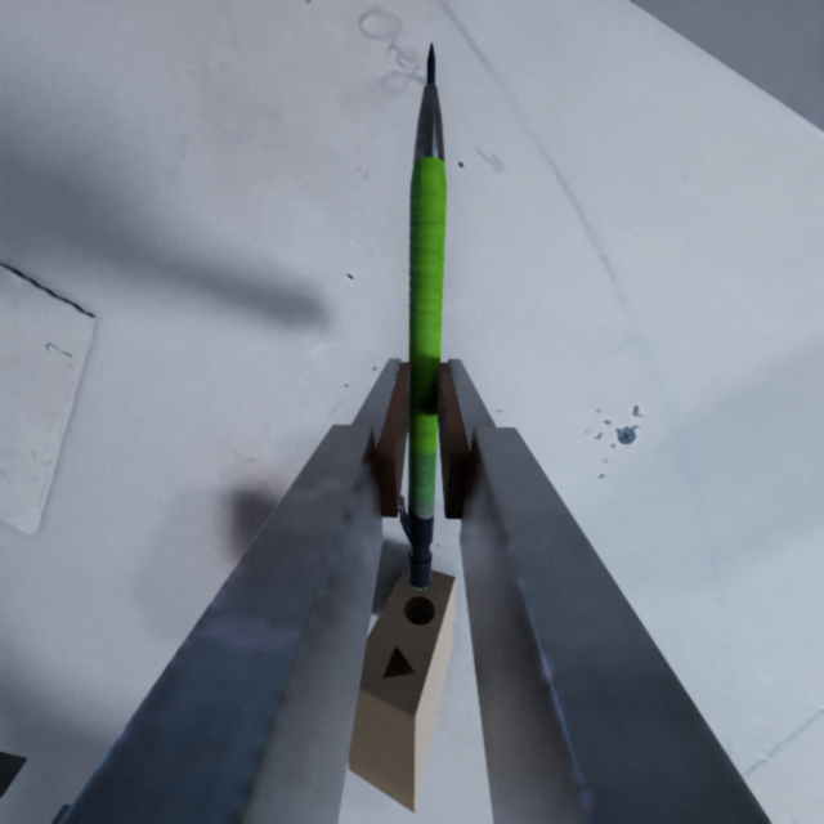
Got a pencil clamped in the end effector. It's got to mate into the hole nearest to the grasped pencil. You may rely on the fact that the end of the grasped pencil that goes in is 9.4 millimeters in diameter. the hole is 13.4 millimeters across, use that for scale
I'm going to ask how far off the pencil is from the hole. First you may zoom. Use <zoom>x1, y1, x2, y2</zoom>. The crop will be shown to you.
<zoom>290, 460, 540, 710</zoom>
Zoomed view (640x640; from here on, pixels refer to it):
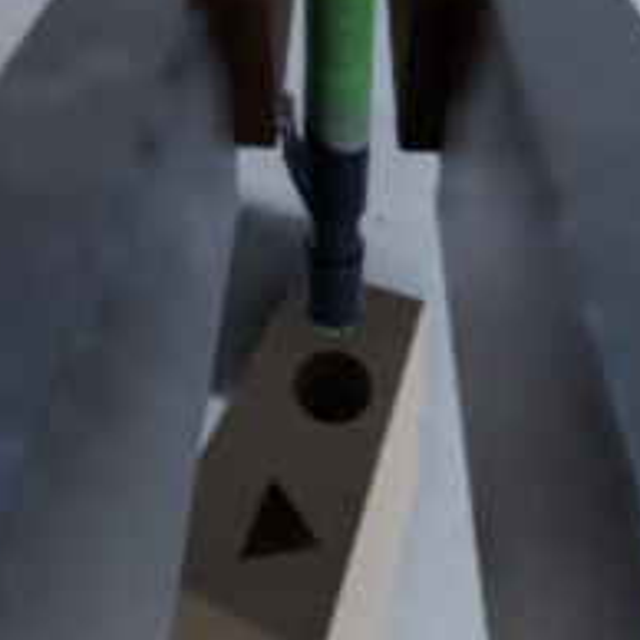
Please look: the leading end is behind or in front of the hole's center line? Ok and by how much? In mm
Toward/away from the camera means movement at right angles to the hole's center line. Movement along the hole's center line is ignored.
6 mm in front
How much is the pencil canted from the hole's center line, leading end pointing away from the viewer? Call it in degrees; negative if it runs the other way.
+6
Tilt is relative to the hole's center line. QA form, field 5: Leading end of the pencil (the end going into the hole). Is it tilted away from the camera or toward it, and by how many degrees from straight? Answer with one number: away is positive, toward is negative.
6°
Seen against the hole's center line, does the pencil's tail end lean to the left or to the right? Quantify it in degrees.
0 degrees
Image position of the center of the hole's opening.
(332,385)
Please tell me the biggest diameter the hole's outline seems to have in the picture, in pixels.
79
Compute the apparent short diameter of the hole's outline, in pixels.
73
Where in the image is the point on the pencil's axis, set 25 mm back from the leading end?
(336,174)
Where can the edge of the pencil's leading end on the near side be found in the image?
(332,334)
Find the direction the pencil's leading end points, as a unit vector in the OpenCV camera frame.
[-0.01, 0.96, 0.29]
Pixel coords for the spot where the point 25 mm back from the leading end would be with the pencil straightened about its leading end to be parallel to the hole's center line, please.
(335,163)
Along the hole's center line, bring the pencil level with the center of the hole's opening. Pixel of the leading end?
(331,417)
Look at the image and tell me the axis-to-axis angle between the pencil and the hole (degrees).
6
